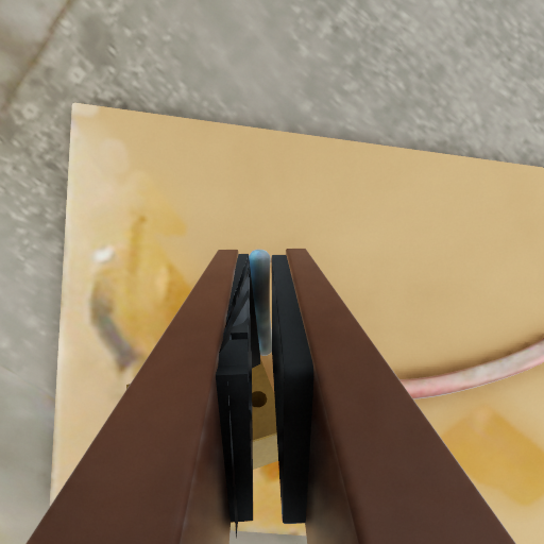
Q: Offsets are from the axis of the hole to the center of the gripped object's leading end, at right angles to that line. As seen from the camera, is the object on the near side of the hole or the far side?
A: near
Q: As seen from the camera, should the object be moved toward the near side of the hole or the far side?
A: far
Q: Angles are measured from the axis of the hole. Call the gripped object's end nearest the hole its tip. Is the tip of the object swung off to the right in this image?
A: Yes.
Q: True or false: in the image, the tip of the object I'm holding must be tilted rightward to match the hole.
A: False
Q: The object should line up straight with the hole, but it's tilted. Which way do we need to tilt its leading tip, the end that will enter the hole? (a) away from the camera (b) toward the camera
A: a
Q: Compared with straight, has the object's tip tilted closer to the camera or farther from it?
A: Closer to the camera.
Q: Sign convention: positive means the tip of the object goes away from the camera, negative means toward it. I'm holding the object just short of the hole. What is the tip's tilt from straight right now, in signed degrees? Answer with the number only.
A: -4
